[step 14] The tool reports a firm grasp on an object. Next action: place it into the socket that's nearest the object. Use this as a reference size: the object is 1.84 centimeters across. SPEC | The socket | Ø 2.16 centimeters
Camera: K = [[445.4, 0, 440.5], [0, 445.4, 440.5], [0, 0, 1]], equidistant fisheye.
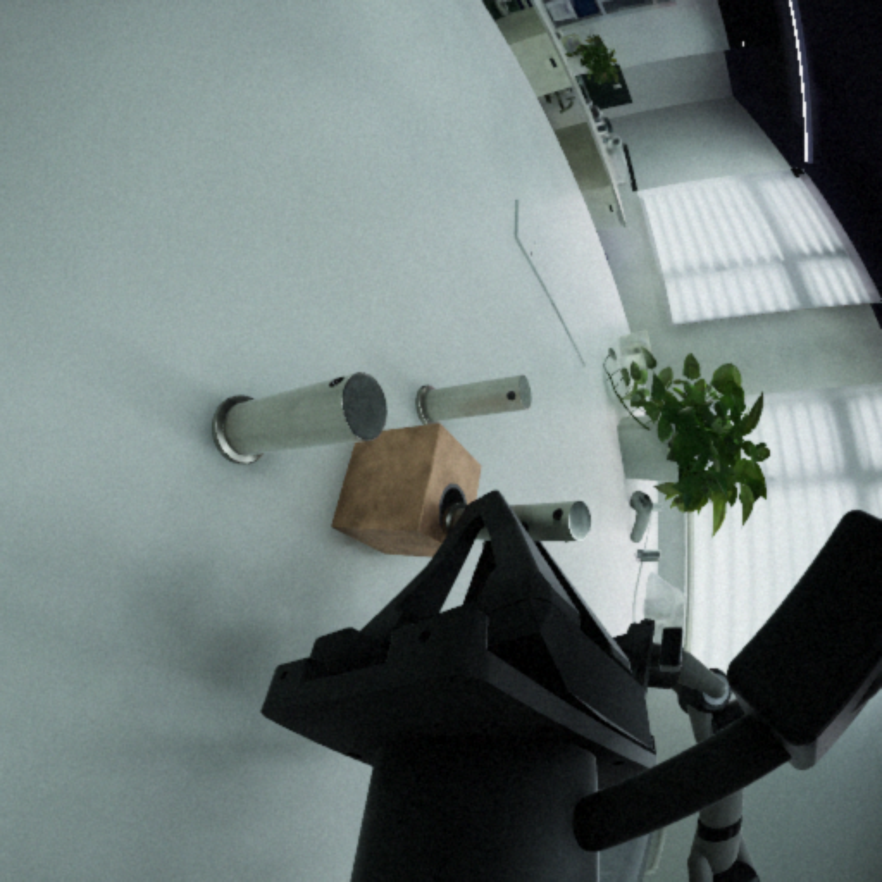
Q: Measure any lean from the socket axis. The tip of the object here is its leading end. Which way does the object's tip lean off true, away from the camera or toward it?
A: Away
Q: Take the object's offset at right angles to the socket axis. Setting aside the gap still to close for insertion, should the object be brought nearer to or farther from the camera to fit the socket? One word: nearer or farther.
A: farther
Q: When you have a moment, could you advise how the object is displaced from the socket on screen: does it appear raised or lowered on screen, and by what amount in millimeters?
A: Lowered, 5.0 mm
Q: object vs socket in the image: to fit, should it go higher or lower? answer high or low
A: high
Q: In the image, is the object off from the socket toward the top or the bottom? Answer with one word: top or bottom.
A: bottom
